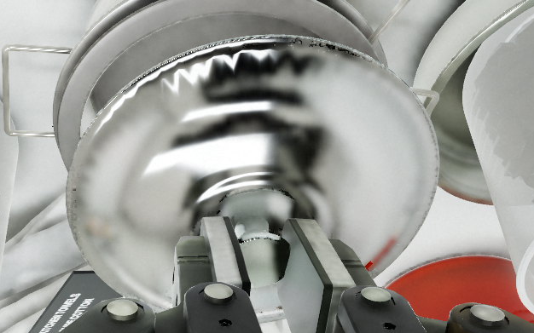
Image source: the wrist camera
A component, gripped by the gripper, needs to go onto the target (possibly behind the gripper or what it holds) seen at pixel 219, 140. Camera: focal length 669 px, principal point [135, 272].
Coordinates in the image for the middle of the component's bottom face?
[247, 206]
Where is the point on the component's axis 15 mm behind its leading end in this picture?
[254, 245]
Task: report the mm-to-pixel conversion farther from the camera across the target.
2.5
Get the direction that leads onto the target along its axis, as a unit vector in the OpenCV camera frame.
[0.00, -0.80, 0.60]
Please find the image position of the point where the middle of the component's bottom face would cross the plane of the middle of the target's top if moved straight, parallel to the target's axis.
[236, 124]
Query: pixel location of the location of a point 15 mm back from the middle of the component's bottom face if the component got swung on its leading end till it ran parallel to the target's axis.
[254, 250]
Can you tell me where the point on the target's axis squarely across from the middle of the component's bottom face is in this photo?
[229, 222]
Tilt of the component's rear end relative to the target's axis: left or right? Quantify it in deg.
1° right
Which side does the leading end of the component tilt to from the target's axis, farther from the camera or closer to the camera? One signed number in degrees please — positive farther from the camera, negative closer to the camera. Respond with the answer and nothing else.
7
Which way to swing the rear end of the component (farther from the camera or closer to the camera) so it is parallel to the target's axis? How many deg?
7° farther
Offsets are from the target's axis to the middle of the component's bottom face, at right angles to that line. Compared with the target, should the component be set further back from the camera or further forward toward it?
Further back
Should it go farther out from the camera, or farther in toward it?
Farther out from the camera, 5.3 mm.
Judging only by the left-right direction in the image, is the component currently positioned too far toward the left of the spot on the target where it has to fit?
No
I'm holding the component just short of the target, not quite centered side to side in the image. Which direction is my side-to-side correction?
Leftward.
